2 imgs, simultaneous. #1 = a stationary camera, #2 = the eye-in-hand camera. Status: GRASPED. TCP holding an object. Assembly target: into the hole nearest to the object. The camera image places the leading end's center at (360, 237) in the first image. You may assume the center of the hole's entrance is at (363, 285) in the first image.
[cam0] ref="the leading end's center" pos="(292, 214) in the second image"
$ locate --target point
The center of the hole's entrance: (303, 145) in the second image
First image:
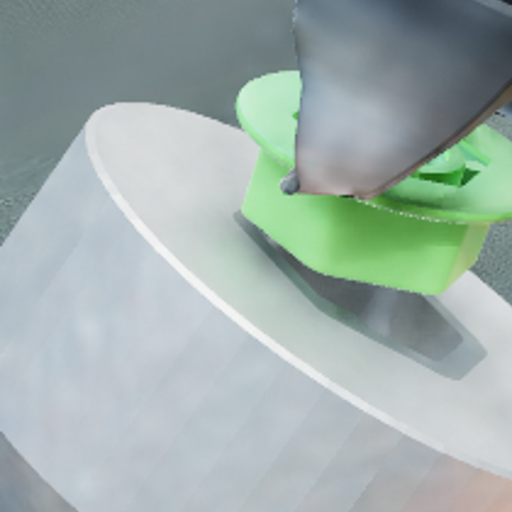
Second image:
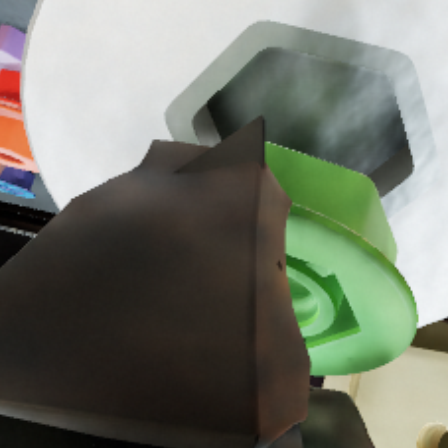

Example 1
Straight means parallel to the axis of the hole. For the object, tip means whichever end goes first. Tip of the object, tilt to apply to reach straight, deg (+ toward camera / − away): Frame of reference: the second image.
-15°
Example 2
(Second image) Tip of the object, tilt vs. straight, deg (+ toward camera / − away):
15°
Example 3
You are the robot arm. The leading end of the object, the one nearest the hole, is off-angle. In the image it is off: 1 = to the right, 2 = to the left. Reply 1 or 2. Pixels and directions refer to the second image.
1
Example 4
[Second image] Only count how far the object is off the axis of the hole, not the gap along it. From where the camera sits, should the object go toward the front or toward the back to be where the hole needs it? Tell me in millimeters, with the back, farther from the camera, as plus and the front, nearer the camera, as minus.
-6.4 mm
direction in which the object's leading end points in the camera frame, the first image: [-0.35, 0.90, 0.27]
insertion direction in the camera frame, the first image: [-0.59, 0.80, 0.11]
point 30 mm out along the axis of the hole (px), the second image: (281, 322)
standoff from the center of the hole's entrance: 5.9 mm
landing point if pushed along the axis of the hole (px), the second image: (296, 186)
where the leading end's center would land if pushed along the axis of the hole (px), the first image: (330, 279)
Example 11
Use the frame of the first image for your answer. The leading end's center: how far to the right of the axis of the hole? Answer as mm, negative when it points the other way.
-3.4
